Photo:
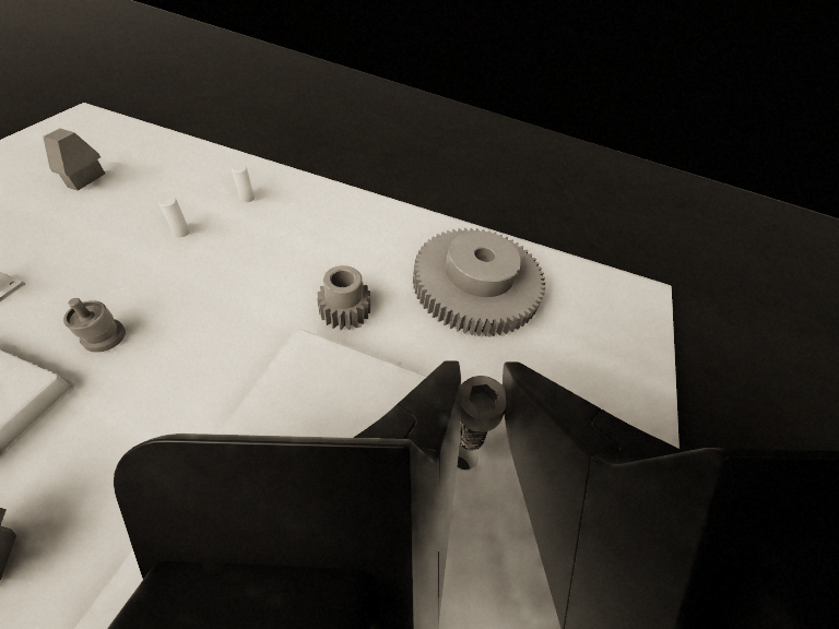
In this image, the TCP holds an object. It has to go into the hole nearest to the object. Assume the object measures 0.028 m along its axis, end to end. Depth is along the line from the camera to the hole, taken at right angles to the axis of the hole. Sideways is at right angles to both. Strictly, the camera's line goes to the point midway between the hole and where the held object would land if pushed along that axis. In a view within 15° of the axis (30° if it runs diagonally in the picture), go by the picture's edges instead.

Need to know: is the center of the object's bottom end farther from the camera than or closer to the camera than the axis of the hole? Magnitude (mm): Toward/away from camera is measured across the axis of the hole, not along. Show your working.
Bottom at (471, 437), hole at (464, 455)
Gap along the axis ≈ 8.9 mm
Pushed straight in, it lands at (465, 448)
Its miss has a component of 6.7 px farther from the camera
Scale that way ≈ 2.9 px/mm
Offset = 6.7 / 2.9 = 2.3 mm
Answer: Farther, 2.3 mm
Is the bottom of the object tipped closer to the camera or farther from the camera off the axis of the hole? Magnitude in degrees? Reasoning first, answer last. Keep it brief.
If it were straight, the object would be seen about 25° from end-on
It's seen about 22° from end-on
Its top leans 25 - 22 = 3° closer to the camera, so its bottom points farther from the camera
Answer: Farther, 3°
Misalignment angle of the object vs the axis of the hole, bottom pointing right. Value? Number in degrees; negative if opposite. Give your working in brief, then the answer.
Bottom at (471, 437)
20 mm back along its center line: (479, 410)
If it were straight, that would be at (485, 408)
The difference has a component of 4.9 px left
At about 3.78 px/mm, that's 4.9 / 3.78 = 1.3 mm
Its top leans asin(1.3 / 20) = 4° that way, so its bottom points right
Answer: 4
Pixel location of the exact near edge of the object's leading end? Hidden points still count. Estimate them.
(465, 449)
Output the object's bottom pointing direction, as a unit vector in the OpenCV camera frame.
[-0.01, 0.61, 0.79]
